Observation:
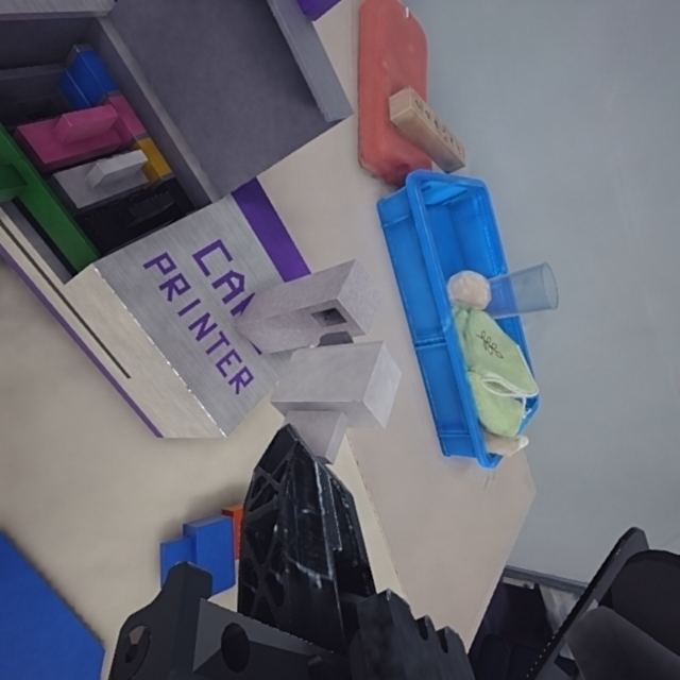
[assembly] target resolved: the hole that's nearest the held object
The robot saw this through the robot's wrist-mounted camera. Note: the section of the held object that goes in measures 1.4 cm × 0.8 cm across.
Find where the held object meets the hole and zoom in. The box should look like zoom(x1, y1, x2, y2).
zoom(250, 290, 420, 460)
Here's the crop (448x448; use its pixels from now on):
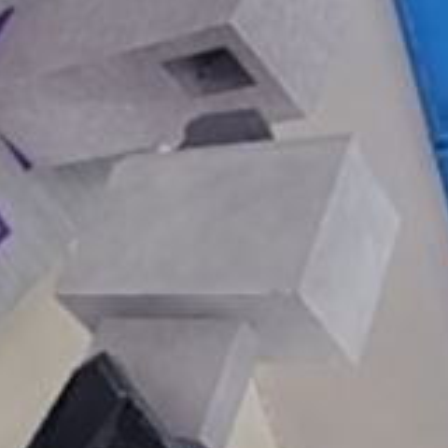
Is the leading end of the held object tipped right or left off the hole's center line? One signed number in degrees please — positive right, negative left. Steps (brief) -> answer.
Leading end at [237, 120]
30 mm back along its center line: [174, 266]
If it were straight, that would be at [171, 266]
The difference has a component of 3.0 px right
At about 6.53 px/mm, that's 3.0 / 6.53 = 0.5 mm
Its back end leans asin(0.5 / 30) = 1° that way, so its leading end points left
Answer: -1
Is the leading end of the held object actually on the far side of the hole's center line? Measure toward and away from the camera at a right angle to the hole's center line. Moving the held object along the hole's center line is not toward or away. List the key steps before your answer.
Leading end at [237, 120], hole at [208, 73]
Gap along the axis ≈ 9.9 mm
Pushed straight in, it lands at [256, 77]
Its miss has a component of 17.0 px towards the camera
Scale that way ≈ 3.41 px/mm
Offset = 17.0 / 3.41 = 5.0 mm
Answer: no
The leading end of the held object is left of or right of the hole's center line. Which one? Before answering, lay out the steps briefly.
Leading end at [237, 120], hole at [208, 73]
Gap along the axis ≈ 9.9 mm
Pushed straight in, it lands at [256, 77]
Its miss has a component of 45.4 px right
Scale that way ≈ 5.69 px/mm
Offset = 45.4 / 5.69 = 8.0 mm
Answer: right
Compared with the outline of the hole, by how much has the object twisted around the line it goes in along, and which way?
Clockwise, 6°.
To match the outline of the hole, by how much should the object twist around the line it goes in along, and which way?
Anticlockwise, 6°.
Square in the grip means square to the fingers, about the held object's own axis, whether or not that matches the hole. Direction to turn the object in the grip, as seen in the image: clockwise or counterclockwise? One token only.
counterclockwise
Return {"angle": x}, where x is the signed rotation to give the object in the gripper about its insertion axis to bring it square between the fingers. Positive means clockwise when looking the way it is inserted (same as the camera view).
{"angle": -5}
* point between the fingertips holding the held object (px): [117, 391]
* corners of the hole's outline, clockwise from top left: [158, 62], [225, 45], [258, 84], [191, 99]
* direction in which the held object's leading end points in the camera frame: [0.32, -0.75, 0.57]
